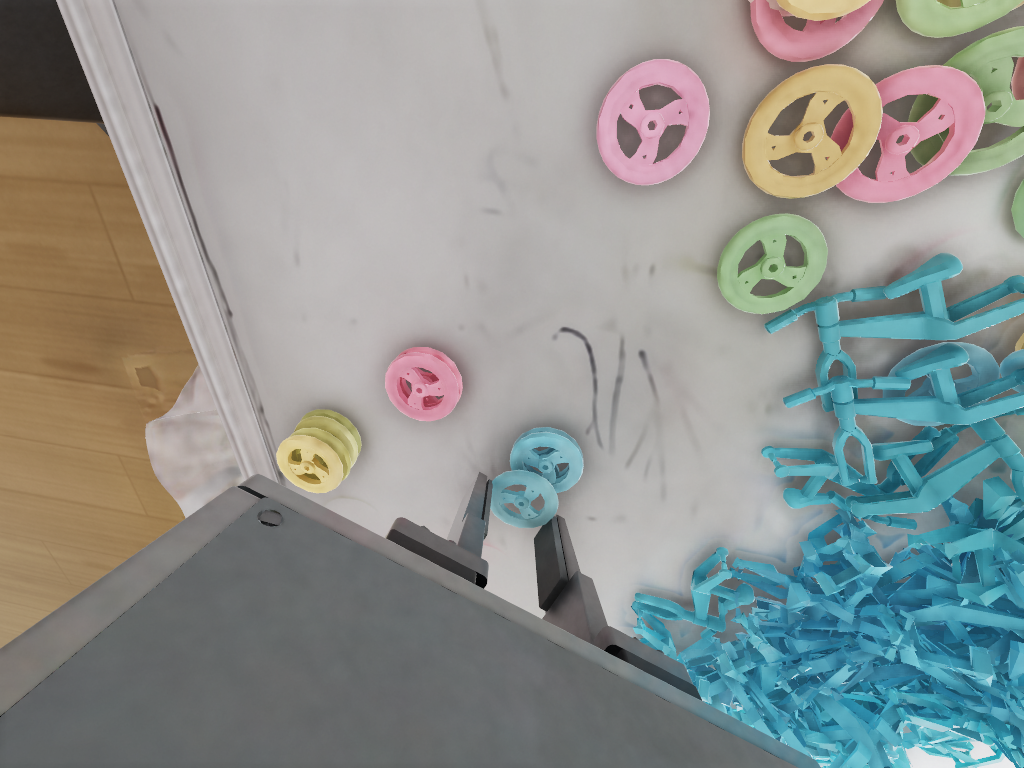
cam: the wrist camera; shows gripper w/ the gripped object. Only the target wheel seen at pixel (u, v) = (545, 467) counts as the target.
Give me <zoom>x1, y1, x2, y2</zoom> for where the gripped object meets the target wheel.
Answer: <zoom>420, 380, 630, 590</zoom>
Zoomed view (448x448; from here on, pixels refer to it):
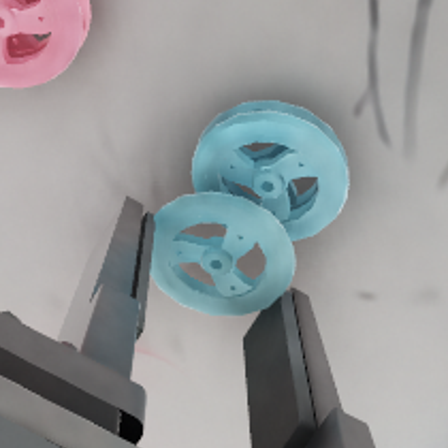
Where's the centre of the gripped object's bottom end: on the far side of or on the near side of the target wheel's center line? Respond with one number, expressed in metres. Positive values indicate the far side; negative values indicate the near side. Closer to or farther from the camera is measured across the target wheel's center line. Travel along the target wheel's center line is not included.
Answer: 0.017
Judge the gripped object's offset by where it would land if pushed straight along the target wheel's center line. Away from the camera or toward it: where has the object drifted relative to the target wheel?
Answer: Away from it
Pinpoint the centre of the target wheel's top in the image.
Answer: (267,186)
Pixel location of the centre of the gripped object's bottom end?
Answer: (219,247)
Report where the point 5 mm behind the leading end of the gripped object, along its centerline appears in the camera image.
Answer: (216,264)
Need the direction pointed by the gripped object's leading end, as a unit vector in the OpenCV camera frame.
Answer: [0.17, -0.47, 0.87]
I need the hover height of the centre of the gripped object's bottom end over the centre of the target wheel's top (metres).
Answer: 0.001
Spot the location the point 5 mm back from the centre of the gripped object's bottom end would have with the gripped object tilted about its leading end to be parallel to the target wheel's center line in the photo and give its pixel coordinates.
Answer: (215,264)
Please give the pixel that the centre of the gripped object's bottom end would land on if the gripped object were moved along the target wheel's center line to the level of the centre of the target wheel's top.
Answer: (220,242)
